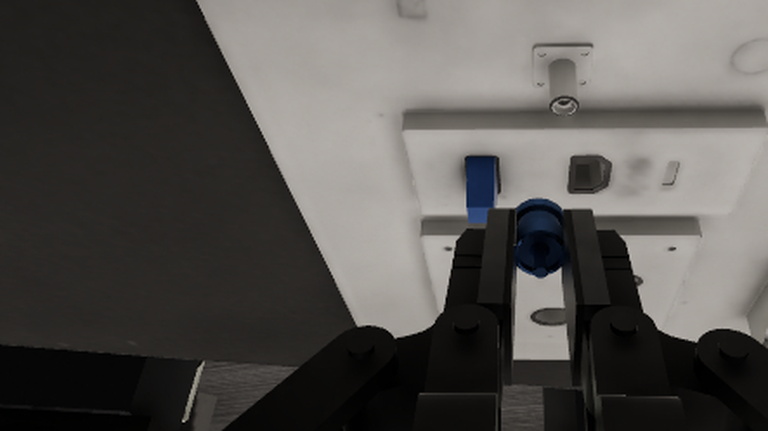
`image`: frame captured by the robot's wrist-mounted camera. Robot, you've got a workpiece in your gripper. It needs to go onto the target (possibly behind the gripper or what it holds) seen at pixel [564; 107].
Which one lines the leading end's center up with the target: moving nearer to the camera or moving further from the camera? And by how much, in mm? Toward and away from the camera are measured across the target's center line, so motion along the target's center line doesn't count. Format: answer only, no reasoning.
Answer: Nearer, 4.6 mm

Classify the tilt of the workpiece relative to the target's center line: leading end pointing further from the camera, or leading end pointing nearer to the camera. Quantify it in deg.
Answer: Further, 26°
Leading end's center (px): (538, 220)
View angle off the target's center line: 49°
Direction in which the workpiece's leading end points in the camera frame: [0.04, -0.45, 0.89]

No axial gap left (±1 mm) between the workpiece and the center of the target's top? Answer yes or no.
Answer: No
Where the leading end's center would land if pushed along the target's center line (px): (536, 119)
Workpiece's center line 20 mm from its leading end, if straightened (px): (539, 291)
